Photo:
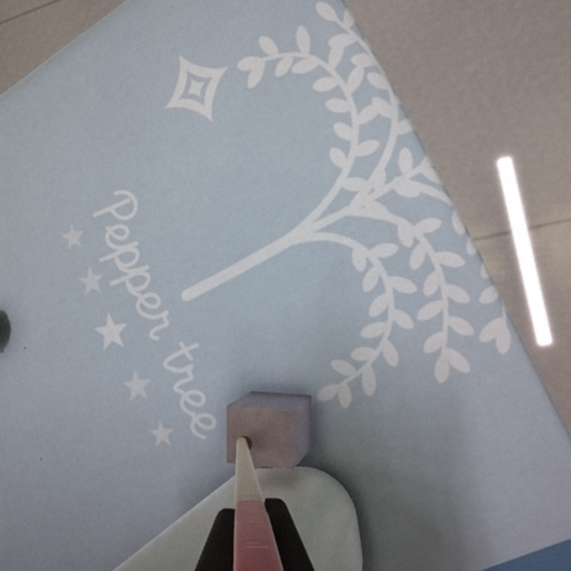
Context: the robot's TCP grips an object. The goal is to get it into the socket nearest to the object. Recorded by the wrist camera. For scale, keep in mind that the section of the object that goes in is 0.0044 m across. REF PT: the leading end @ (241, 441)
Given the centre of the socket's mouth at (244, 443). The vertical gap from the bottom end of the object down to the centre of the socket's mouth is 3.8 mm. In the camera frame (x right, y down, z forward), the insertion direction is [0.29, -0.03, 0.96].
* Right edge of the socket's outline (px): (252, 444)
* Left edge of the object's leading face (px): (236, 441)
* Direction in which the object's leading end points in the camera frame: [-0.08, 0.17, 0.98]
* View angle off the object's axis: 5°
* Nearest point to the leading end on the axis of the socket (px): (241, 446)
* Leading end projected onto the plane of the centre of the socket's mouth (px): (244, 439)
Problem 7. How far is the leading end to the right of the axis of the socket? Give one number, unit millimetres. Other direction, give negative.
0.0
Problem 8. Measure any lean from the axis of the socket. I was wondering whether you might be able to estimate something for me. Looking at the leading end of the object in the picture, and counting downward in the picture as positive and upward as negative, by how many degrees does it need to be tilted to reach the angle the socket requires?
-12°
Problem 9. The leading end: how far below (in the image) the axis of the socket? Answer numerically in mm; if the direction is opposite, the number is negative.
-1.9
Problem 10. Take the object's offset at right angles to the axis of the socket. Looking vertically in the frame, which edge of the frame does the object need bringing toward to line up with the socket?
The bottom edge
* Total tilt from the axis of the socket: 24°
